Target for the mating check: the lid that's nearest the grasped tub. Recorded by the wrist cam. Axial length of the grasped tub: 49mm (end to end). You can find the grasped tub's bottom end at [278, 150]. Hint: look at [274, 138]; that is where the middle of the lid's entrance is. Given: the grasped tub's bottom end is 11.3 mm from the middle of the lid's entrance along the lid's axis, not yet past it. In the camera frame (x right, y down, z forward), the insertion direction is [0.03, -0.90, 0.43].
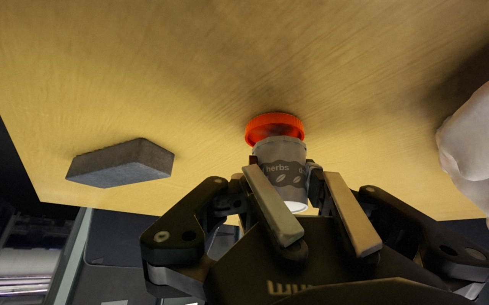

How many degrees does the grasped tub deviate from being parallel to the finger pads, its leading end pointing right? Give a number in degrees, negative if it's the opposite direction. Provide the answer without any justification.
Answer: -1
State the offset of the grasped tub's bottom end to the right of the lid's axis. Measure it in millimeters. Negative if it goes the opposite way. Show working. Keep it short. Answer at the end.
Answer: Leading end at [278, 150], lid at [274, 138]
Gap along the axis ≈ 11.3 mm
Pushed straight in, it lands at [278, 138]
Its miss has a component of 4.3 px right
Scale that way ≈ 1.16 px/mm
Offset = 4.3 / 1.16 = 3.7 mm
Answer: 3.7
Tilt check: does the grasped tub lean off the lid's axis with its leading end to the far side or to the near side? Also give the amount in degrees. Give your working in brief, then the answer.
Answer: If it were straight, the grasped tub would be seen about 64° from end-on
It's seen about 60° from end-on
Its tail end leans 64 - 60 = 4° to the near side, so its leading end points to the far side
Answer: far side, 4°
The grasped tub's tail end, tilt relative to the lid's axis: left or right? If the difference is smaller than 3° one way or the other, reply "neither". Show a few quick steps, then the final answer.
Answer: Leading end at [278, 150]
30 mm back along its center line: [281, 183]
If it were straight, that would be at [280, 184]
The difference has a component of 0.7 px right
At about 1.3 px/mm, that's 0.7 / 1.3 = 0.5 mm
Its tail end leans asin(0.5 / 30) = 1° that way, so its leading end points left
Answer: neither
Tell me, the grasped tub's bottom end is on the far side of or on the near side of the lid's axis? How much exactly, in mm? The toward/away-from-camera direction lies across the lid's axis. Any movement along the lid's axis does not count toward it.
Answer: near side, 0.4 mm
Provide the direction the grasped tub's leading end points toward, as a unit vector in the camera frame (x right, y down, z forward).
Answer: [0.02, -0.87, 0.49]
